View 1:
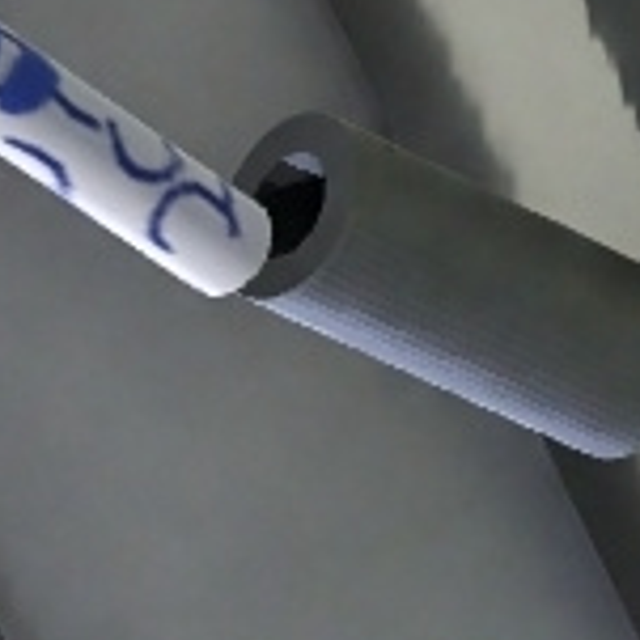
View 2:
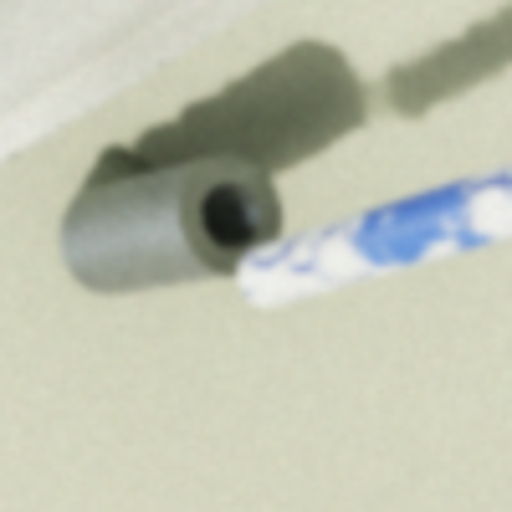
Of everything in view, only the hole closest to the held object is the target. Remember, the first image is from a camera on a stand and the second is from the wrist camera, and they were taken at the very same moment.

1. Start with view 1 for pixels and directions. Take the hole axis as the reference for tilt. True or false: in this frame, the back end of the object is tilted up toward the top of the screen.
True
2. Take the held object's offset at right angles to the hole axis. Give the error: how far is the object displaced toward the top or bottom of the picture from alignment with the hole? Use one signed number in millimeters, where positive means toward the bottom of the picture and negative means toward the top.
+4.5 mm
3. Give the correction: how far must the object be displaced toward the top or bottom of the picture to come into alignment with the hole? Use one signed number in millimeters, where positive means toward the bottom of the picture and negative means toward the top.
-4.5 mm
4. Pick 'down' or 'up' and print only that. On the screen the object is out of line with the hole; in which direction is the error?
down
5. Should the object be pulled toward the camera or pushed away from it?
pushed
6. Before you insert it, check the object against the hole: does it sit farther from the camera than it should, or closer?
Closer
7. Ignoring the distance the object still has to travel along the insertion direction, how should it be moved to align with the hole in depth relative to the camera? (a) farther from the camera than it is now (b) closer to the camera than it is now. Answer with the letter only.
a
